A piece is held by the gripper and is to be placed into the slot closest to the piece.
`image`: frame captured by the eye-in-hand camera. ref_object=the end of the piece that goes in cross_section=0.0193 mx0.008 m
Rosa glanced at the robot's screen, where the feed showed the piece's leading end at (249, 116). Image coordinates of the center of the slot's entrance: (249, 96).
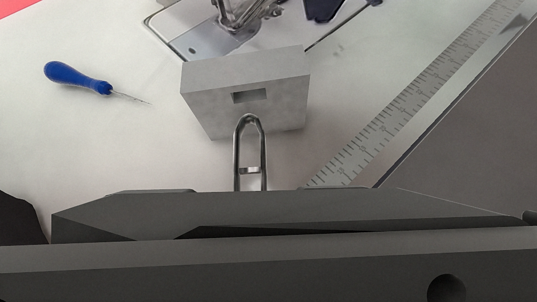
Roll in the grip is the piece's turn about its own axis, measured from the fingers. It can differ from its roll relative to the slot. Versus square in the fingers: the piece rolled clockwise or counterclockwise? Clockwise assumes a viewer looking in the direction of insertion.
Counterclockwise
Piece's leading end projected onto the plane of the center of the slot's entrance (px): (249, 108)
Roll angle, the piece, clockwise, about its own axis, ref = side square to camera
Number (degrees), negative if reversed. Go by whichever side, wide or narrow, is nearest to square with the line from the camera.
-10.0
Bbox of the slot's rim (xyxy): [230, 87, 266, 103]
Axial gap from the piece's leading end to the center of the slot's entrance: 7 mm
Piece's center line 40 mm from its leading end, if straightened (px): (255, 172)
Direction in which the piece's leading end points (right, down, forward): [-0.02, -0.93, 0.38]
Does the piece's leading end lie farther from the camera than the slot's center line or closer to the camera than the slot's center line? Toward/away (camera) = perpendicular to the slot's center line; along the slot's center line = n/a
Farther
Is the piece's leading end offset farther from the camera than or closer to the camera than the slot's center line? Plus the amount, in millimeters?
Farther, 12 mm
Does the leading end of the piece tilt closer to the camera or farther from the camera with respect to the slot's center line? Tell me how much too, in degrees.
Closer, 5.0°
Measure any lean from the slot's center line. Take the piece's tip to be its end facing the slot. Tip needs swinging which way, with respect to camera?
Away from the camera.
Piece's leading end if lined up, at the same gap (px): (249, 104)
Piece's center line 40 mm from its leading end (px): (249, 175)
